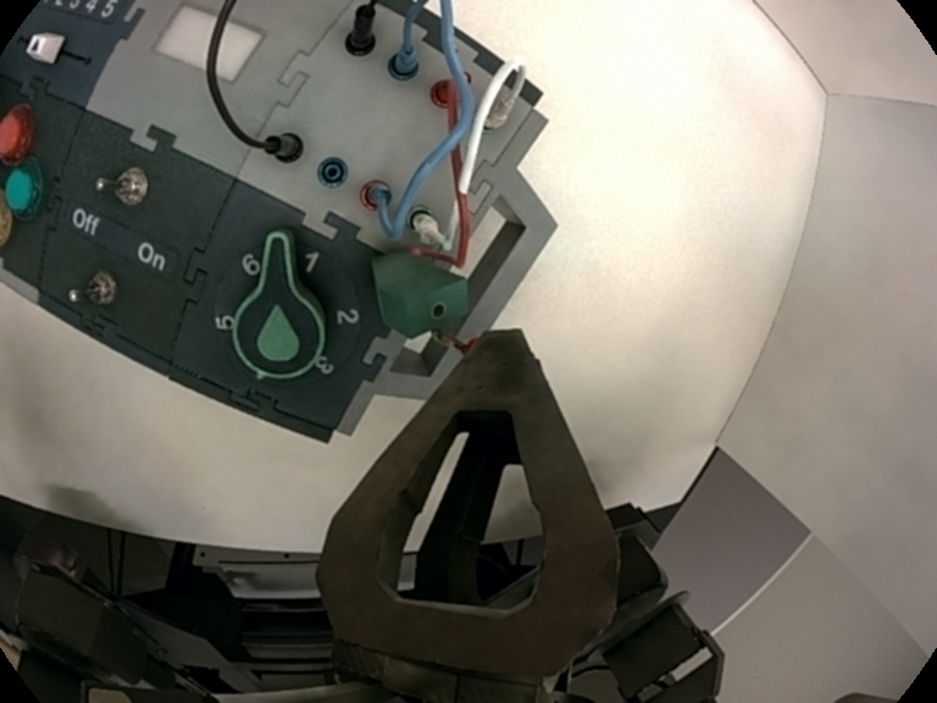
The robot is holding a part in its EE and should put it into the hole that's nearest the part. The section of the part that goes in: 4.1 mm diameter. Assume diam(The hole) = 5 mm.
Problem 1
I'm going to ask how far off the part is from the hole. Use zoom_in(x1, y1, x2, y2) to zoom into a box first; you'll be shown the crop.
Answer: zoom_in(380, 270, 510, 400)
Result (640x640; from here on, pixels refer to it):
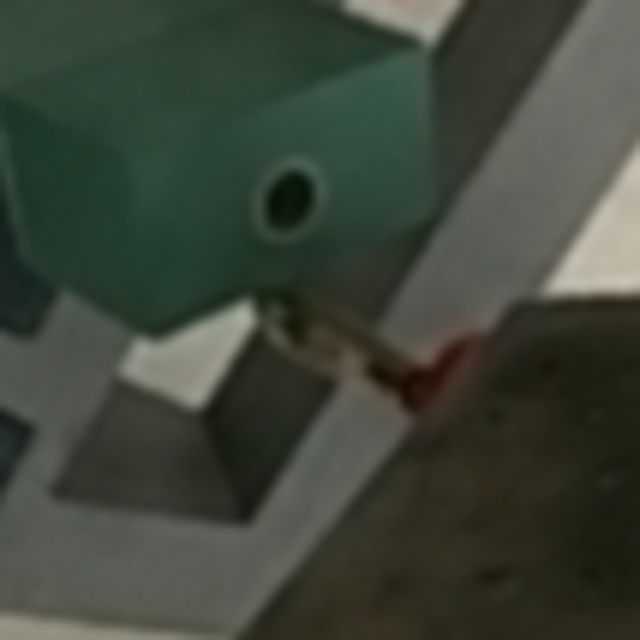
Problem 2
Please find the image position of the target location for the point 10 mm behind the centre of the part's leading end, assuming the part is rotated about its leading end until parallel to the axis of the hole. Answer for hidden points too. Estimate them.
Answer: (360, 356)
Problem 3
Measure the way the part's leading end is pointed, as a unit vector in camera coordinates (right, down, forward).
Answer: [-0.70, -0.41, 0.58]
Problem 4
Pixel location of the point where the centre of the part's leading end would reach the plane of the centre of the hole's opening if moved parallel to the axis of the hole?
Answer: (243, 291)
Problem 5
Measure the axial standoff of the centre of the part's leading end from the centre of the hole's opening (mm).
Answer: 2 mm
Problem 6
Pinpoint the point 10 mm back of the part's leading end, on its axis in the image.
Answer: (363, 361)
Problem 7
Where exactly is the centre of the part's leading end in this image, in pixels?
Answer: (263, 302)
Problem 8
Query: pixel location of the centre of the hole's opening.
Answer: (289, 201)
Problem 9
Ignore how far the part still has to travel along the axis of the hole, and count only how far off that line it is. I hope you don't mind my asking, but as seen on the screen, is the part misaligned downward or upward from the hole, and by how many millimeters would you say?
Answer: Downward, 7 mm
